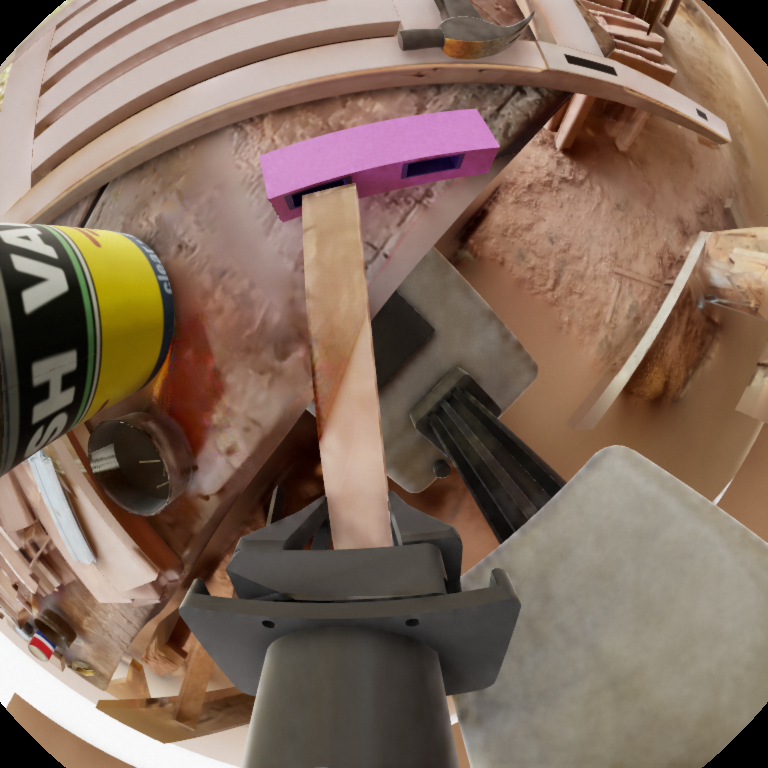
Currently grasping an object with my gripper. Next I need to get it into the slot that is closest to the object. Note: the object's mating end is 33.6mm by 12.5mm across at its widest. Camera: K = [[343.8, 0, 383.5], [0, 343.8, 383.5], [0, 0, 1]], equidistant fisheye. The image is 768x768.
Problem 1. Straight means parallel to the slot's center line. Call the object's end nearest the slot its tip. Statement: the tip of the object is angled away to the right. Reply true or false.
true

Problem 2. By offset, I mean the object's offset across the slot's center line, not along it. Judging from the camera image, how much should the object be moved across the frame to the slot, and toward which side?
6.5 mm toward the left

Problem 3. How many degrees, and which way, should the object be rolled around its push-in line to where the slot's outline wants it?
6° clockwise.
